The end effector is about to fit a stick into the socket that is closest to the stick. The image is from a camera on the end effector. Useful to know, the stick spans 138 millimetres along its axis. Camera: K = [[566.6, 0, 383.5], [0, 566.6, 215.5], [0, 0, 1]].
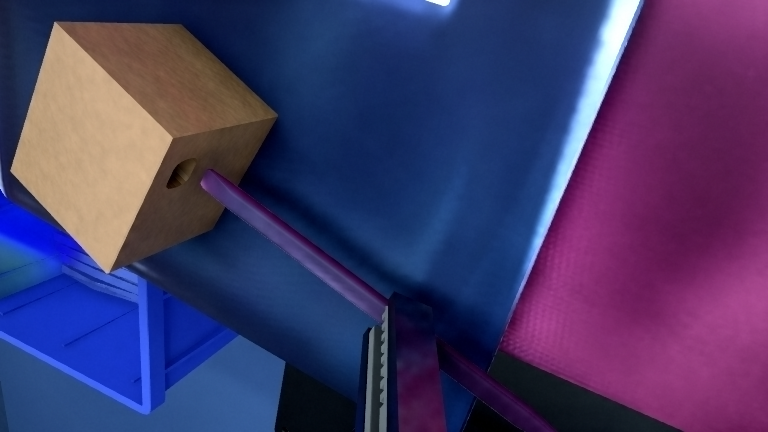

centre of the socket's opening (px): [181, 173]
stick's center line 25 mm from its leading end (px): [268, 224]
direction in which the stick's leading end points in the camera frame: [-0.80, -0.59, 0.10]
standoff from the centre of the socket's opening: 4.7 mm
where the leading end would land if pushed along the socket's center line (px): [193, 165]
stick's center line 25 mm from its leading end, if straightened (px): [260, 231]
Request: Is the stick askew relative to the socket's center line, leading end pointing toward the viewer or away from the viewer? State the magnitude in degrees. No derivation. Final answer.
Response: 1° toward
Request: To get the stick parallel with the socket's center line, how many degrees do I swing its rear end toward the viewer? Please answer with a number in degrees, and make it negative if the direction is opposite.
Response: 1
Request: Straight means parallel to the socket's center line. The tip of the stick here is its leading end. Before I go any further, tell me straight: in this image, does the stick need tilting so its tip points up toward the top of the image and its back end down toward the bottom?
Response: Yes
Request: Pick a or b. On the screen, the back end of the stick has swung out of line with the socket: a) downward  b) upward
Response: b
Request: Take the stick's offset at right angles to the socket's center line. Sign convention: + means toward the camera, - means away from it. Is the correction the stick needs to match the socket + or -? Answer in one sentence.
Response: The correction is +.
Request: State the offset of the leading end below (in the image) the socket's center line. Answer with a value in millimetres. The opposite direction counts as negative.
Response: -4.1
